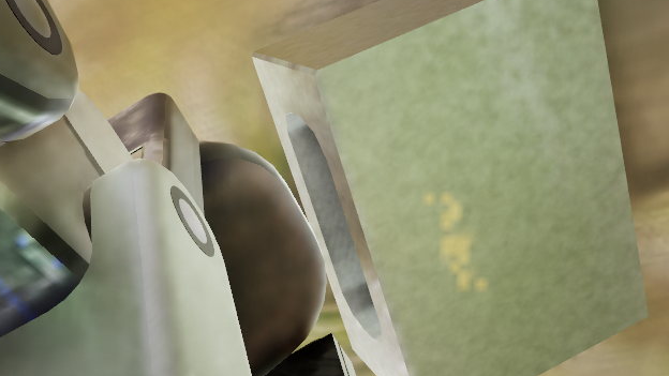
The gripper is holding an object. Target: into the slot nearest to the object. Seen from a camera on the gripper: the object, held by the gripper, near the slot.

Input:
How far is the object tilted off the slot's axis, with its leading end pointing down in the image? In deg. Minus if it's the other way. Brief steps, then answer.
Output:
Leading end at (295, 204)
10 mm back along its center line: (243, 244)
If it were straight, that would be at (234, 231)
The difference has a component of 15.0 px down in the image
At about 6.8 px/mm, that's 15.0 / 6.8 = 2.2 mm
Its tail end leans asin(2.2 / 10) = 13° that way, so its leading end points up in the image
Answer: -13
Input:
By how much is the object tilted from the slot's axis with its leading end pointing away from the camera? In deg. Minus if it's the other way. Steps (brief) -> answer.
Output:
Leading end at (295, 204)
10 mm back along its center line: (243, 244)
If it were straight, that would be at (234, 231)
The difference has a component of 0.5 px closer to the camera
At about 0.87 px/mm, that's 0.5 / 0.87 = 0.6 mm
Its tail end leans asin(0.6 / 10) = 3° that way, so its leading end points farther from the camera
Answer: 3
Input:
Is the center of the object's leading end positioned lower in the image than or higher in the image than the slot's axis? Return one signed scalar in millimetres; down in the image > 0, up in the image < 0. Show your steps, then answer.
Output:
Leading end at (295, 204), slot at (334, 231)
Gap along the axis ≈ 3.7 mm
Pushed straight in, it lands at (316, 194)
Its miss has a component of 40.4 px up in the image
Scale that way ≈ 6.66 px/mm
Offset = 40.4 / 6.66 = 6.1 mm
Answer: -6.1
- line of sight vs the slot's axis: 76°
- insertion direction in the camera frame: [0.90, -0.40, 0.18]
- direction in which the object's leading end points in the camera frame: [0.78, -0.58, 0.25]
